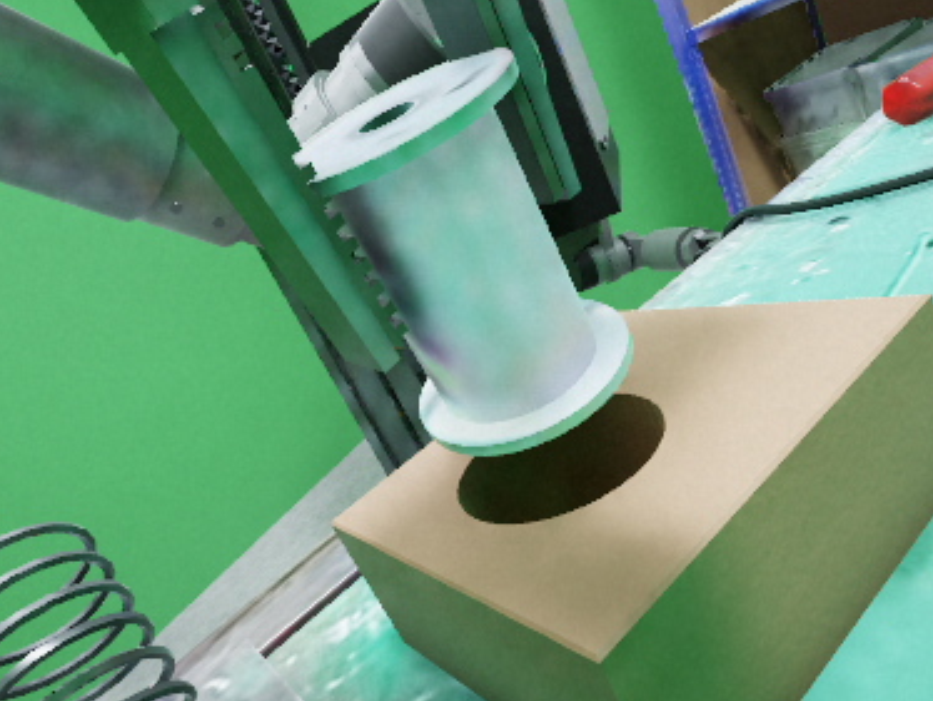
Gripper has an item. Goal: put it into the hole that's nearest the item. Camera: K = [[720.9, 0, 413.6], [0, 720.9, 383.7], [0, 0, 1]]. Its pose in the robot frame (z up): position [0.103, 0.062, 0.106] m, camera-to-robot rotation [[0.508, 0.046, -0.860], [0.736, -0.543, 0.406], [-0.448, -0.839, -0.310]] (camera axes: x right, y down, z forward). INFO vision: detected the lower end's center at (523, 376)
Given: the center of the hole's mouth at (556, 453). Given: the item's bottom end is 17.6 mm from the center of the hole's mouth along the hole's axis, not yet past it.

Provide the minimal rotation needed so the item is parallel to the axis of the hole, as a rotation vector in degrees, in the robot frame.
[-8, -9, 0]

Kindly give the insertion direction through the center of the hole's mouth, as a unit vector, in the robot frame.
[0.00, 0.00, -1.00]

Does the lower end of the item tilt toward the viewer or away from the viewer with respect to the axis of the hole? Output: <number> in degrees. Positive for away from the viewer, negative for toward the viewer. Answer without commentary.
12

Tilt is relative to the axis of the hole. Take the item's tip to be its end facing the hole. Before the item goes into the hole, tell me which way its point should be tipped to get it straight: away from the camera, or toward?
Toward

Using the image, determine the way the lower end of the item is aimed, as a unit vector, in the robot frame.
[-0.16, 0.13, -0.98]
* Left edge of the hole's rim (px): (457, 497)
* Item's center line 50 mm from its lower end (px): (400, 138)
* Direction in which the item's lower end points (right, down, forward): [0.46, 0.74, 0.49]
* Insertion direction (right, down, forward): [0.45, 0.84, 0.31]
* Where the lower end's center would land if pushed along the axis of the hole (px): (558, 451)
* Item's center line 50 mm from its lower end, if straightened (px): (404, 127)
